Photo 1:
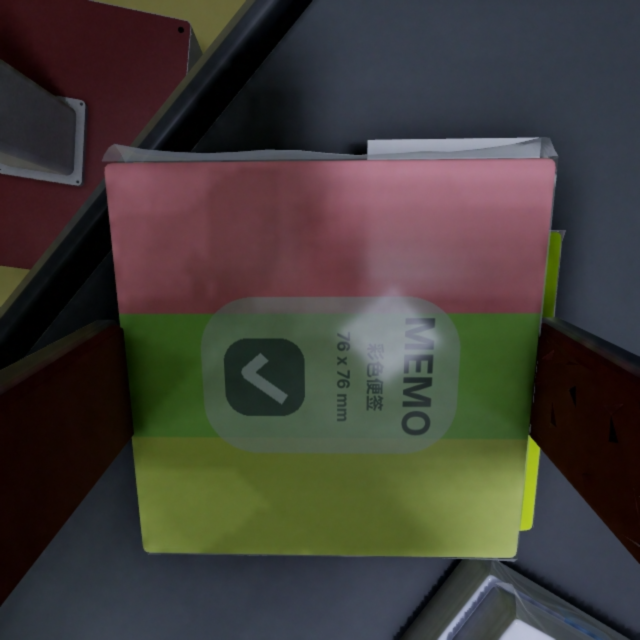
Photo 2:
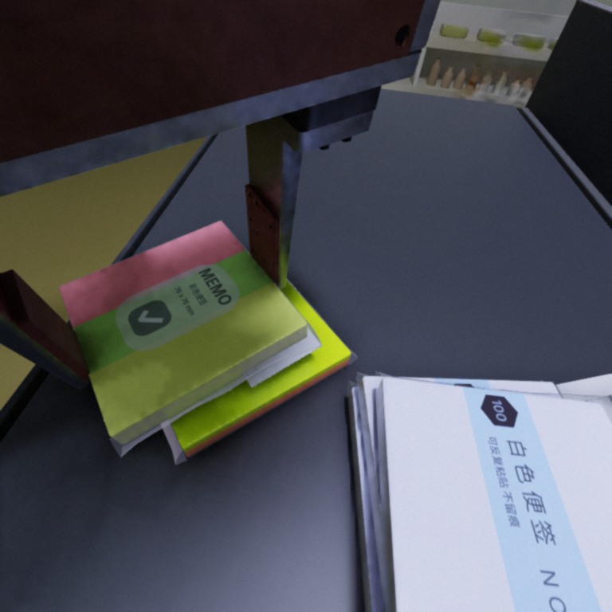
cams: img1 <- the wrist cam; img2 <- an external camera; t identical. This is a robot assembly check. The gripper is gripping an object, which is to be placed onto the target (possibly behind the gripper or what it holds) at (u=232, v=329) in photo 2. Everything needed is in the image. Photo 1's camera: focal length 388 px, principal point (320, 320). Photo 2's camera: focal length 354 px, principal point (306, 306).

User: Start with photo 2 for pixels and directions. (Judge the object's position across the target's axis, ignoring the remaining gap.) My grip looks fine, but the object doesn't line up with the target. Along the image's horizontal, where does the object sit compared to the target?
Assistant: To the left of it.
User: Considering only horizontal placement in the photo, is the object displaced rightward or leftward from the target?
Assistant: It's displaced leftward.
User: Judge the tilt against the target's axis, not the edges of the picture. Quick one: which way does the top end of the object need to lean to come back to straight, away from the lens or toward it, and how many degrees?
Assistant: Away from the lens, 3°
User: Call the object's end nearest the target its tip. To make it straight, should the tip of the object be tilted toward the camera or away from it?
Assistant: The tip should be tilted 3° toward the camera.
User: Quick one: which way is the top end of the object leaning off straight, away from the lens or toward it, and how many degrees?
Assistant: Toward the lens, 3°
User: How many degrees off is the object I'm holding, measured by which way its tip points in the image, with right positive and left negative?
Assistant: 6°
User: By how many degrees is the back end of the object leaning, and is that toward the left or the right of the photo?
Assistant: 6°, toward the left.
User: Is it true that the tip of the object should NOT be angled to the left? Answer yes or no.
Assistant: no
